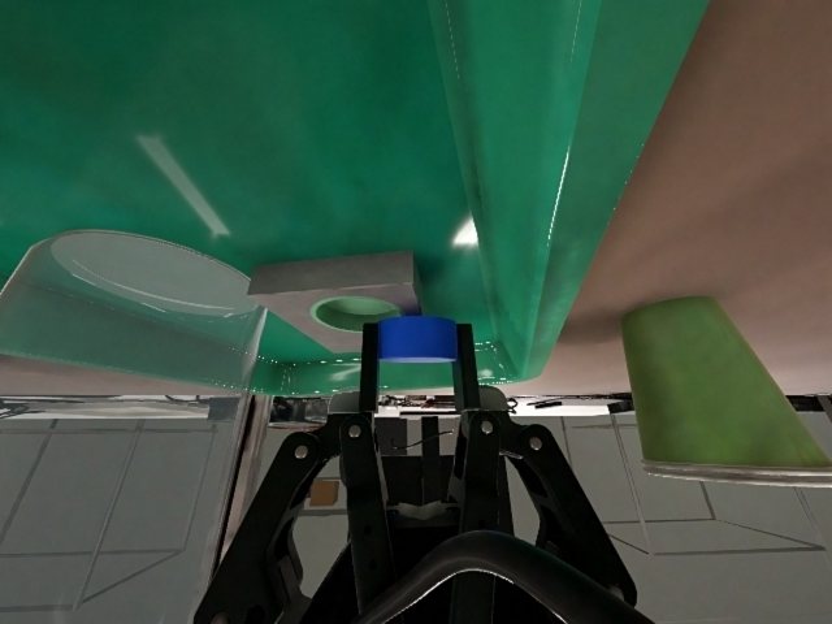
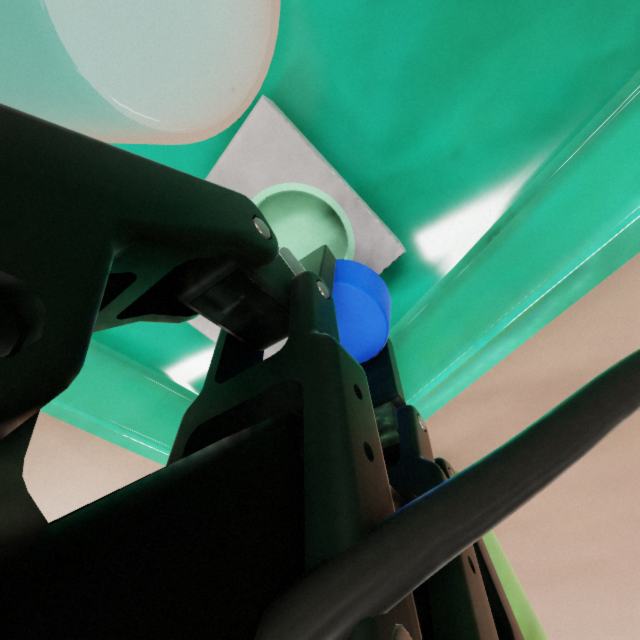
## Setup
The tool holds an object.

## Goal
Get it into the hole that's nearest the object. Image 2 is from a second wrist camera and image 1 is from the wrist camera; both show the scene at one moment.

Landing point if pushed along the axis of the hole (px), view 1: [416, 314]
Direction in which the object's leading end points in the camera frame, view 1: [0.00, -0.97, 0.23]
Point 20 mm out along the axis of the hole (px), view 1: [356, 356]
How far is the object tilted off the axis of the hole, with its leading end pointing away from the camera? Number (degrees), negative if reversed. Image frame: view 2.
-8
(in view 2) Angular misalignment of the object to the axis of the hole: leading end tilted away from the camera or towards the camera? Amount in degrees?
Towards, 8°
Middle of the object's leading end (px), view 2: [342, 303]
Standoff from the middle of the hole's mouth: 5.1 mm
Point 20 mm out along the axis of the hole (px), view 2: [285, 264]
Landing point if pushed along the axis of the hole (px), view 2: [342, 298]
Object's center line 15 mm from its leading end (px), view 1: [416, 356]
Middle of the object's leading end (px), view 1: [416, 324]
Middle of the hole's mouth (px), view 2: [294, 247]
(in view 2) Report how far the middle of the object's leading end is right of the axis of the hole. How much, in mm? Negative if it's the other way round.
23.1
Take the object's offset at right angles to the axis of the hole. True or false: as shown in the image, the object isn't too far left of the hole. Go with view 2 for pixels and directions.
True
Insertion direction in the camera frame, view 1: [-0.01, -0.91, 0.40]
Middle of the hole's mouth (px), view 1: [359, 317]
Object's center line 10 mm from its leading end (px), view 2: [338, 317]
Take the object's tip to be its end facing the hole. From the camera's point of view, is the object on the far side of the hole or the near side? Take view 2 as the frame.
The far side
